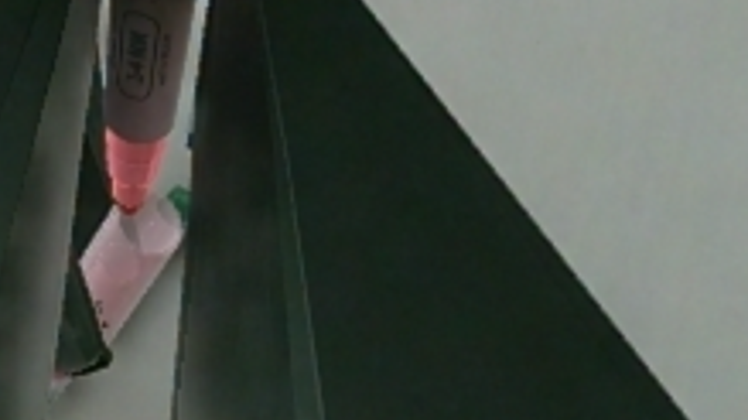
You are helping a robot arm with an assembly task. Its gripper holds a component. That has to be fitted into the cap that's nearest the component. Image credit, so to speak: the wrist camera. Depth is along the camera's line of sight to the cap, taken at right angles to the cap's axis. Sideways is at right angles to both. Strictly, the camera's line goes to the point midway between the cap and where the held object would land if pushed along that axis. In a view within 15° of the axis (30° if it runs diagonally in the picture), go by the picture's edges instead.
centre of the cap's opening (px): (148, 221)
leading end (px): (127, 212)
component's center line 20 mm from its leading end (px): (135, 141)
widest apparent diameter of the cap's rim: 65 px
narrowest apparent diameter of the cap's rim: 53 px
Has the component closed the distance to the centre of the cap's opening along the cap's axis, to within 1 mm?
yes
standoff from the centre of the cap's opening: 0.8 mm
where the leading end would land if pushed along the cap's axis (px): (125, 215)
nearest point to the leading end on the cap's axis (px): (150, 218)
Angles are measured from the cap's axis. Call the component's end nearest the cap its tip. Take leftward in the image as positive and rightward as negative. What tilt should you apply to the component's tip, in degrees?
14°
